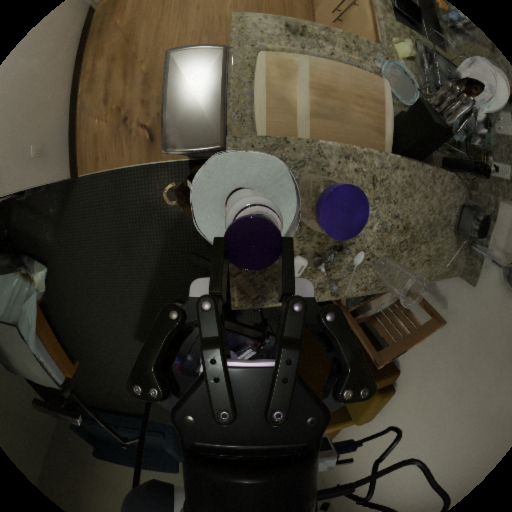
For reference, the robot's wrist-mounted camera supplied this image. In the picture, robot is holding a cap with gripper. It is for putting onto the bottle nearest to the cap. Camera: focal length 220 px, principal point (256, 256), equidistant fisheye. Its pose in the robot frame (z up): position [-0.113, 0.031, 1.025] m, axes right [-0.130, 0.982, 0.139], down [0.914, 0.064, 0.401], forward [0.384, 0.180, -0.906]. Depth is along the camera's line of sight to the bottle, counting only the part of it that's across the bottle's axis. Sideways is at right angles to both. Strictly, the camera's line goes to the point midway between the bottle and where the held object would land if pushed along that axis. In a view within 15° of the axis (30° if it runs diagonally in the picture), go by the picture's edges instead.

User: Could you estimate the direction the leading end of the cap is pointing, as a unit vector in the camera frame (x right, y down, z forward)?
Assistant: [-0.01, -0.46, 0.89]
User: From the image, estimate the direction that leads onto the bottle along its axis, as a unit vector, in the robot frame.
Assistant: [0.00, 0.00, -1.00]
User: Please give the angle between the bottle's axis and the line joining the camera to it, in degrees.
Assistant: 20
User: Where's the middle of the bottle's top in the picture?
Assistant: (258, 232)
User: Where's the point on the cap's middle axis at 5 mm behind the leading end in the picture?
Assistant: (252, 245)
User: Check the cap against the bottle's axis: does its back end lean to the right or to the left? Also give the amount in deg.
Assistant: 8° left
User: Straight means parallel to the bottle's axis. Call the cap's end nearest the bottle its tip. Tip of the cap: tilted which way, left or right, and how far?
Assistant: 8° to the right
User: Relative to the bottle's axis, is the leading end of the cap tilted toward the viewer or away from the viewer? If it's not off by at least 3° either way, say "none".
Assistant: none
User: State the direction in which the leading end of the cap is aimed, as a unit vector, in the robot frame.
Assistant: [-0.08, 0.12, -0.99]
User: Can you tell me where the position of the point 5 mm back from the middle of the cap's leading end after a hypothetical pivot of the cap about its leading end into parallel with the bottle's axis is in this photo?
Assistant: (253, 245)
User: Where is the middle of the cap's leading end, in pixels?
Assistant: (252, 242)
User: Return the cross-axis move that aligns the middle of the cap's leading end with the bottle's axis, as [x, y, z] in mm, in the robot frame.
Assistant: [-0.9, 6.6, 0.0]
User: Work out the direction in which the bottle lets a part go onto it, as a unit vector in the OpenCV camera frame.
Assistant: [-0.14, -0.40, 0.91]
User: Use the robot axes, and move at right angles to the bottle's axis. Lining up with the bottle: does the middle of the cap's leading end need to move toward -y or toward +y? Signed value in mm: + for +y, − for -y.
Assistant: 6.6
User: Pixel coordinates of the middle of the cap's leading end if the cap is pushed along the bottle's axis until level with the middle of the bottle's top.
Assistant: (249, 232)
